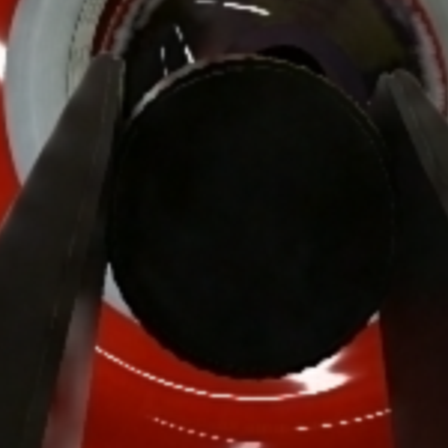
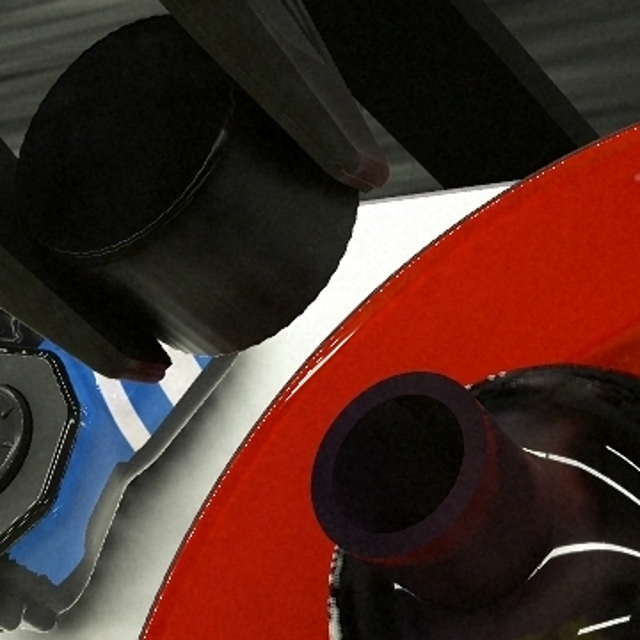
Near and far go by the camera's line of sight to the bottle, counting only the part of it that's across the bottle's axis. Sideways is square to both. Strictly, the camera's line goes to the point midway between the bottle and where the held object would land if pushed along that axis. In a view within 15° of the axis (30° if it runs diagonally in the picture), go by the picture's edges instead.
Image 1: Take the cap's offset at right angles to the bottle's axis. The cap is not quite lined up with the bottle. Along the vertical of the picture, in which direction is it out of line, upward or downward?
Downward
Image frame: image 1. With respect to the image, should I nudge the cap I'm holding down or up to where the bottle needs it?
up
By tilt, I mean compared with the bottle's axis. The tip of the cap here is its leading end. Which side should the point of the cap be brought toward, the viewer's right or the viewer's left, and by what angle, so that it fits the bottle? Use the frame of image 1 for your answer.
The viewer's right, 3°
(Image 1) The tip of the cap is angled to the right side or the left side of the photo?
It is angled to the left side.
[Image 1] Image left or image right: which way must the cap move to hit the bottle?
Image right
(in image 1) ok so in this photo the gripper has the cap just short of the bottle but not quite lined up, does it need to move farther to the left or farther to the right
farther to the right
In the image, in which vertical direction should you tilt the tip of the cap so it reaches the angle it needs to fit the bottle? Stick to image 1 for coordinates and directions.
Up
